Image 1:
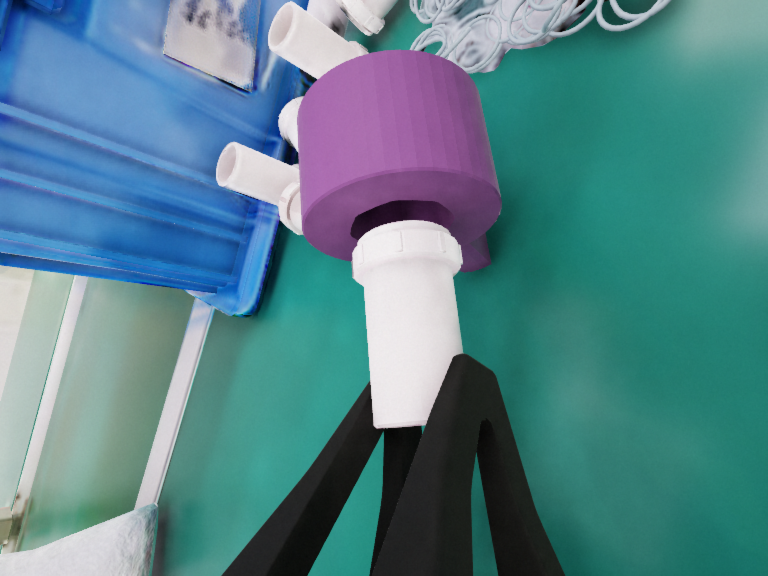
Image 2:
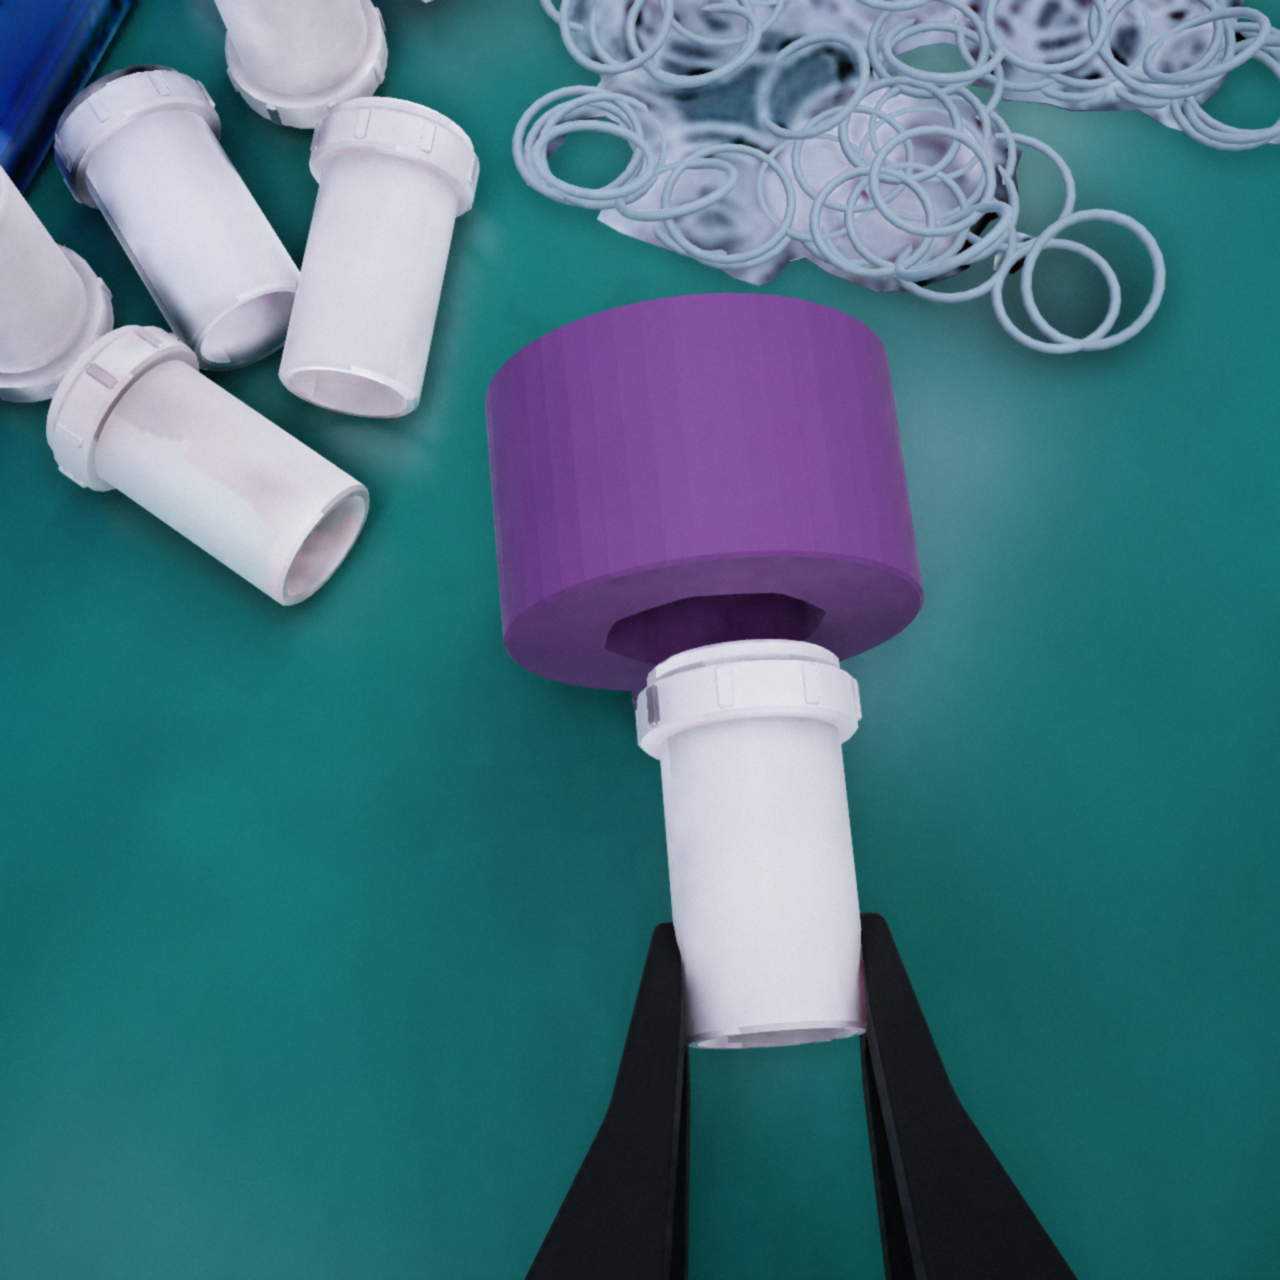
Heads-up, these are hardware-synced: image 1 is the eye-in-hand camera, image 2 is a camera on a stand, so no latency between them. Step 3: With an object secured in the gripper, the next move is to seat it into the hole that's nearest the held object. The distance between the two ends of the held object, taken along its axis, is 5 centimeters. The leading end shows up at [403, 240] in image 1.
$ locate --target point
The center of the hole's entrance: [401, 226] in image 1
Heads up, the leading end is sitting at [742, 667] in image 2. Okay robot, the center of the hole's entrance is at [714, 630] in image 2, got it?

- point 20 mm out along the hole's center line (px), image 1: [409, 289]
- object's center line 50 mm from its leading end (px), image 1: [422, 422]
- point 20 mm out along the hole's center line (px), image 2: [729, 767]
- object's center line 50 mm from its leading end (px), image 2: [777, 1035]
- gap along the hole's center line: 7.0 mm
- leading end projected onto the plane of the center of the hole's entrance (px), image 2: [736, 619]
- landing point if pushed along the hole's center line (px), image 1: [401, 218]
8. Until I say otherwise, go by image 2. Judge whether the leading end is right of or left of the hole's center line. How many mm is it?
right, 3.4 mm
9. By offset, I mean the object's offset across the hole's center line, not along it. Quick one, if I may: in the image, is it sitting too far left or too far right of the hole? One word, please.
right
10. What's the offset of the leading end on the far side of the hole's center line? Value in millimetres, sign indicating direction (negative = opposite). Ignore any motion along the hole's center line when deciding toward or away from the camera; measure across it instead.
-3.9
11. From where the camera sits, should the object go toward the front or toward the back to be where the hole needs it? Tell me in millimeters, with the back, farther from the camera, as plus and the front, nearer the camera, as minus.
+3.9 mm
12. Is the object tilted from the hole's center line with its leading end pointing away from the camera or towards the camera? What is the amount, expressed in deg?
0°
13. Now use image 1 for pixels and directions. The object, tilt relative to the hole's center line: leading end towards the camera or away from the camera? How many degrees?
towards, 1°
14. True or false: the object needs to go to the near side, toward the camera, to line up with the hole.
False
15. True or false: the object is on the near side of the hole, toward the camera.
True
